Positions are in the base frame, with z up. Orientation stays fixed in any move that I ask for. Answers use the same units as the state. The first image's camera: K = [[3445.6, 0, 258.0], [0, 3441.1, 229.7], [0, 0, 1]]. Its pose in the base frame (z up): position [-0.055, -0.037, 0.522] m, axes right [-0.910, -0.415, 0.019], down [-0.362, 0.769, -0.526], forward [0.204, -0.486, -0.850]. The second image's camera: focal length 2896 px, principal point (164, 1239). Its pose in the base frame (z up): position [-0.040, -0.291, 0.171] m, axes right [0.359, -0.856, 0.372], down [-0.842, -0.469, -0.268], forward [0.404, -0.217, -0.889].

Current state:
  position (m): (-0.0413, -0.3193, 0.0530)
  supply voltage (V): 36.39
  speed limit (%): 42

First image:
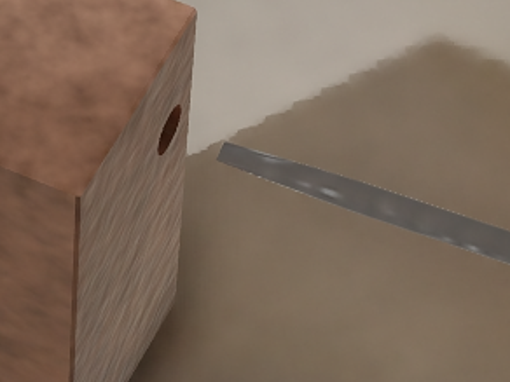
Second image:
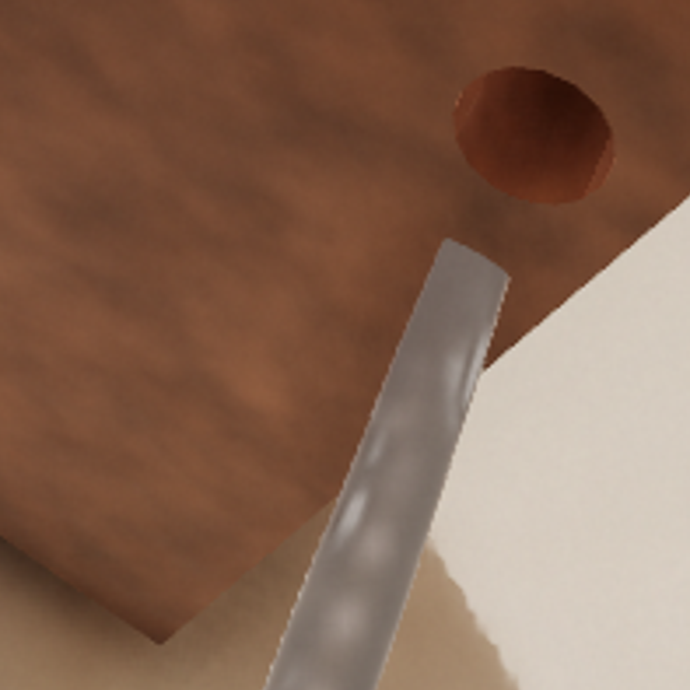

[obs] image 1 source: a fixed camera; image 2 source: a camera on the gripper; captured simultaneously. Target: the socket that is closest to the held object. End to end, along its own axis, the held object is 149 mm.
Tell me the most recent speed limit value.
42%
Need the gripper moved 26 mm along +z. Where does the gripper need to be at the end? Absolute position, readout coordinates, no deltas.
(-0.0413, -0.3193, 0.0790)
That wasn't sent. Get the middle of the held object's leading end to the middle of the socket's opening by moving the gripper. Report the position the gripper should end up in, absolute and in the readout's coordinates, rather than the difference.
(-0.0321, -0.3194, 0.0530)
